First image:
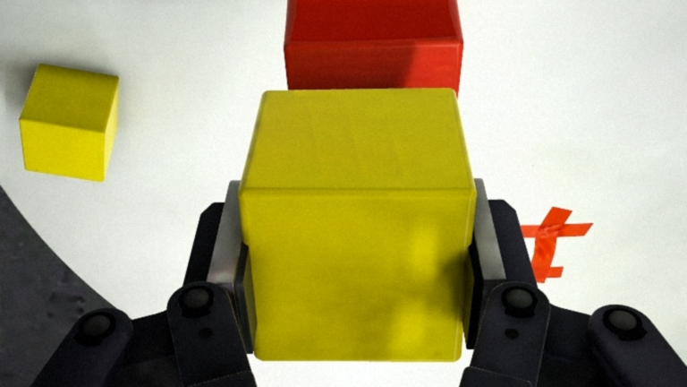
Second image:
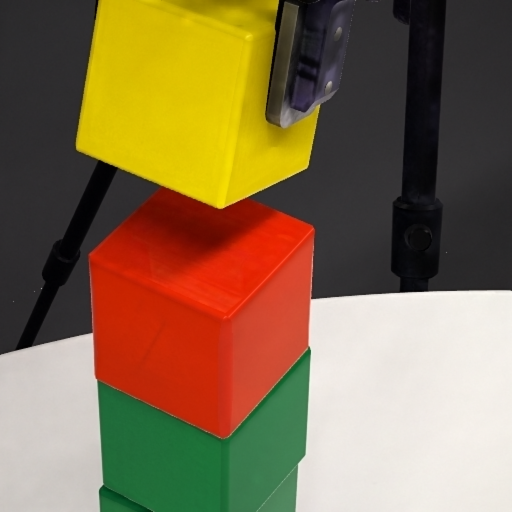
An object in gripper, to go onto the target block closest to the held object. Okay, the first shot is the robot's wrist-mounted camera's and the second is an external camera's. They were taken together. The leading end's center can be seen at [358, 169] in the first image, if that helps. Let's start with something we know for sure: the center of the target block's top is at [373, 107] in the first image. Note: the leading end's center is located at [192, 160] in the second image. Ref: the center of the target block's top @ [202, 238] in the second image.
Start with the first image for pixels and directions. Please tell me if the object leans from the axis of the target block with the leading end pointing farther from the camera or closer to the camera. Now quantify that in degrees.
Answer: 19° farther
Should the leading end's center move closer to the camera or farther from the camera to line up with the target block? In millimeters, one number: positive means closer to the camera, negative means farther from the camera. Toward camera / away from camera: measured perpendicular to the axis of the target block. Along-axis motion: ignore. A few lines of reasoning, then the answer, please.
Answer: The first image: leading end at [358, 169], target block at [373, 107]
The second image: leading end at [192, 160], target block at [202, 238]
Let g be the gap along the axis, d the offset away from the first image's camera, and s the offset to the right in the first image
s ≈ -4.7 mm
In the first image it looks 16.8 mm out along the axis: 0.72 g + 0.69 d + 0.01 s = 16.8
In the second image it looks 22.6 mm out along the axis: 0.76 g - 0.54 d - 0.35 s = 22.6
Solving: g = 25.8 mm, d = -2.5 mm
Answer: -2.5
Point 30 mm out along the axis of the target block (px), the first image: [376, 186]
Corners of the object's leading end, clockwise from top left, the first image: [260, 88], [455, 85], [445, 240], [273, 242]
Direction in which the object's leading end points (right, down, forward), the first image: [0.01, -0.55, 0.83]
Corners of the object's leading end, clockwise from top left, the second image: [71, 150], [168, 114], [309, 169], [220, 211]
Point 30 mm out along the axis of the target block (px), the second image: [202, 158]
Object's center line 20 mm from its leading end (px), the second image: [204, 95]
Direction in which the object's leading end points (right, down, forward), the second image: [-0.18, 0.90, 0.40]
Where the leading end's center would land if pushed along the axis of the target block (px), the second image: [193, 228]
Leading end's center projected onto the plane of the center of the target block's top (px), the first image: [357, 101]
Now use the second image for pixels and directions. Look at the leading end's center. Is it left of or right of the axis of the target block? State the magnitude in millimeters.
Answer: 2.6 mm left
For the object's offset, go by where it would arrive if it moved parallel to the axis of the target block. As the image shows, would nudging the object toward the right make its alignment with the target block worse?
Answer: No
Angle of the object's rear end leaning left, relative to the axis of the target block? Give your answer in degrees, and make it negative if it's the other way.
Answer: -10
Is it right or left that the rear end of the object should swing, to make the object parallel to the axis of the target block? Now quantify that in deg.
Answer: 10° left
